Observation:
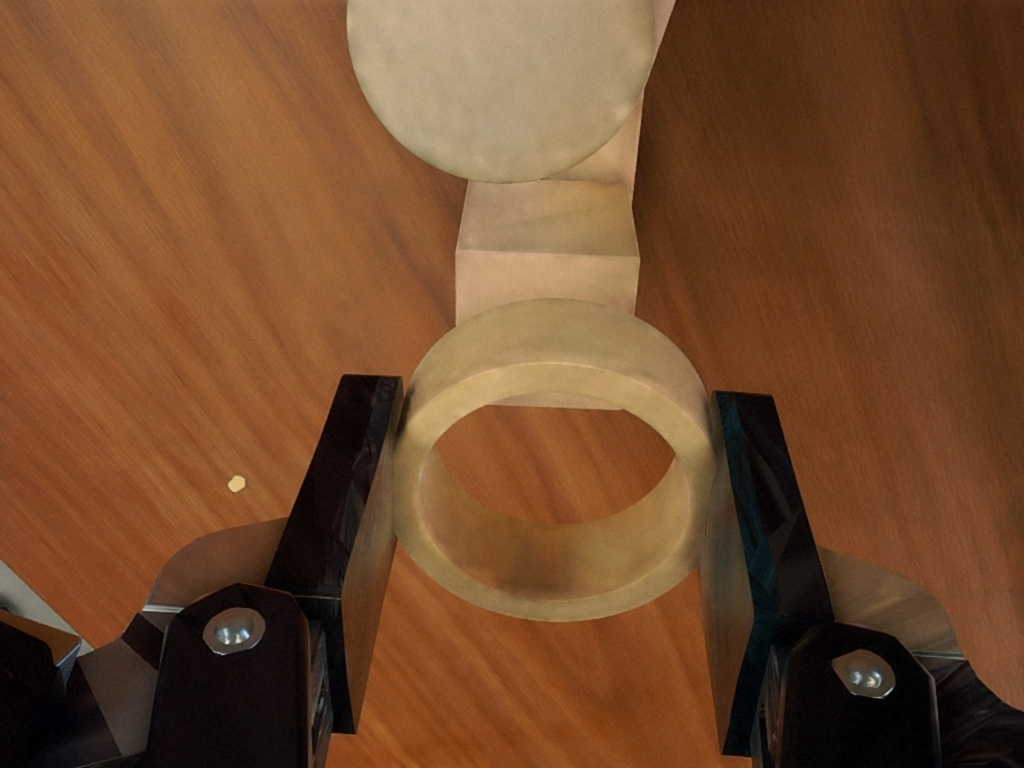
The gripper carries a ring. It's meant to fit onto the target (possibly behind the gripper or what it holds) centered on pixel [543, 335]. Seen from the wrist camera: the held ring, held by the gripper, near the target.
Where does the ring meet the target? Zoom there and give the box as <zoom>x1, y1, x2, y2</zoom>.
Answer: <zoom>310, 170, 780, 640</zoom>
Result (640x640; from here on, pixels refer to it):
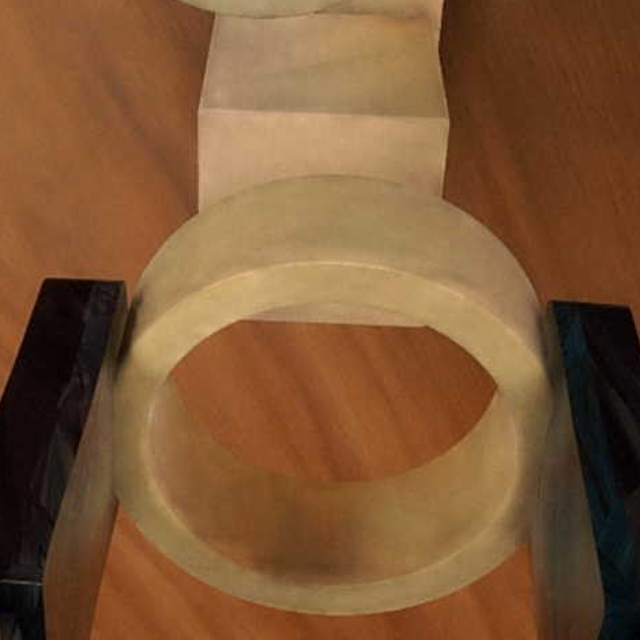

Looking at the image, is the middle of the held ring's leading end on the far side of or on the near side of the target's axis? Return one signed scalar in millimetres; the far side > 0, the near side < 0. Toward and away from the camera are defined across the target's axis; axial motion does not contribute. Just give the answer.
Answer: -3

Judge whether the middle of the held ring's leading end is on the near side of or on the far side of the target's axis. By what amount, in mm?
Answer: 3 mm to the near side

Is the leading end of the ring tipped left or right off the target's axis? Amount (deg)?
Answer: 1° right

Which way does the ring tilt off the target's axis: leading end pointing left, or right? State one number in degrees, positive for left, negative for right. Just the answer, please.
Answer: -1
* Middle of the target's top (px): [318, 226]
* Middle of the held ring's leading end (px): [334, 353]
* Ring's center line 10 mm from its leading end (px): [331, 419]
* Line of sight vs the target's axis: 31°
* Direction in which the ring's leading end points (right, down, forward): [0.06, -0.56, 0.83]
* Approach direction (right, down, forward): [0.04, -0.56, 0.83]

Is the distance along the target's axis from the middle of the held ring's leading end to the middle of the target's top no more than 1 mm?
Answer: No
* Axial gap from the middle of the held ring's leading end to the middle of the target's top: 29 mm
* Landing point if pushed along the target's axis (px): [334, 203]
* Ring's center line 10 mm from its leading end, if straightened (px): [334, 420]
